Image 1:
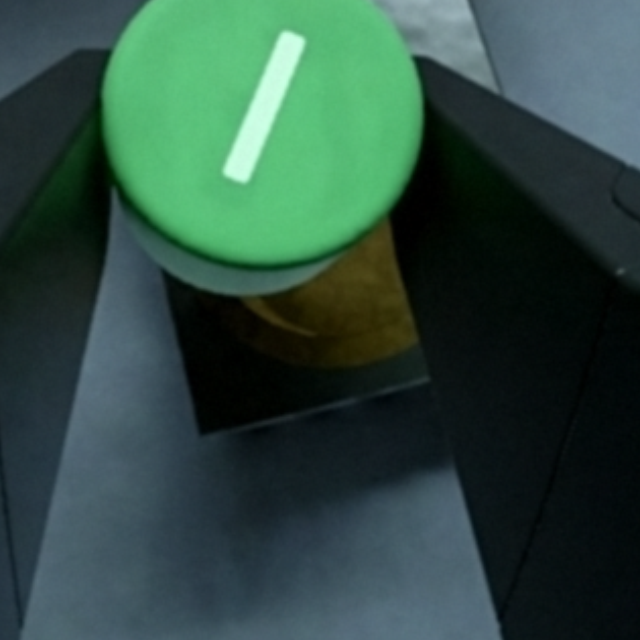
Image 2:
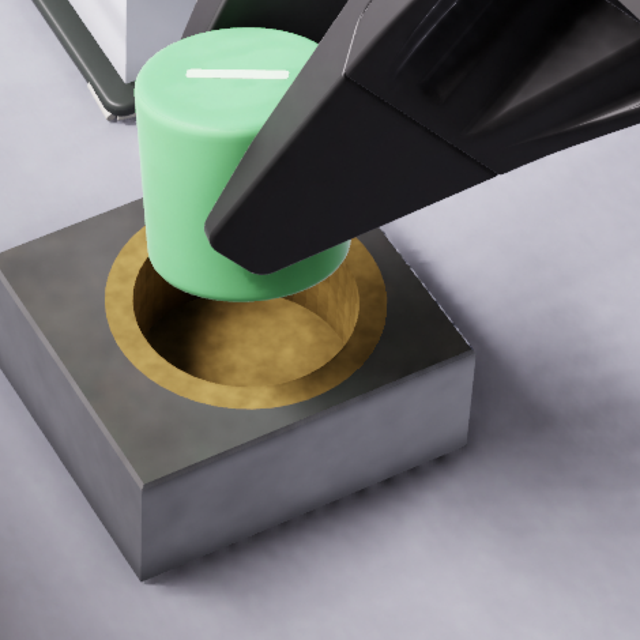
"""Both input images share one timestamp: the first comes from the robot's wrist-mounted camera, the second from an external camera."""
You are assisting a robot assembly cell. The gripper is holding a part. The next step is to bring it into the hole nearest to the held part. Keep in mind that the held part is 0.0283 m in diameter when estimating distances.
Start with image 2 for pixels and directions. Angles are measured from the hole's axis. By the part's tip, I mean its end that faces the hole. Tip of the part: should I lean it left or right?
Left.
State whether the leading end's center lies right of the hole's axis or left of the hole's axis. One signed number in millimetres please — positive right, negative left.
0
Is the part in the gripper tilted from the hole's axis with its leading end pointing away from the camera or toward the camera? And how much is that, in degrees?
16° toward
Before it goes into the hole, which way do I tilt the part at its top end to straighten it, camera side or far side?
Camera side
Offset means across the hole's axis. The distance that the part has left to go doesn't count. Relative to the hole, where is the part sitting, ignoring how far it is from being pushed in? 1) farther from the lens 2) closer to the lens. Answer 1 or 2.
2
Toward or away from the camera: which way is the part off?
Toward the camera
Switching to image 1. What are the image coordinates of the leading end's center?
(243, 169)
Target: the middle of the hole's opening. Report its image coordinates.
(331, 207)
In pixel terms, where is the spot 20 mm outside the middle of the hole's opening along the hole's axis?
(304, 181)
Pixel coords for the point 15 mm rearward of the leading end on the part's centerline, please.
(253, 140)
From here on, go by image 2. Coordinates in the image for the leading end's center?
(249, 250)
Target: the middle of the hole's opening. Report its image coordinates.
(245, 299)
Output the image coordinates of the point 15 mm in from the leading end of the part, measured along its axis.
(243, 158)
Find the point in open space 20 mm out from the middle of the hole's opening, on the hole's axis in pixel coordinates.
(249, 206)
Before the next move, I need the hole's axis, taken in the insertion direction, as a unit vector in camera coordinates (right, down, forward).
[-0.01, 0.67, 0.74]
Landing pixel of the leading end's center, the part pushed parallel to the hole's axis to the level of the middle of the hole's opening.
(246, 337)
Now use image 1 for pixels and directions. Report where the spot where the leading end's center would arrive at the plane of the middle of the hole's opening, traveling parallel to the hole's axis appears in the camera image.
(276, 195)
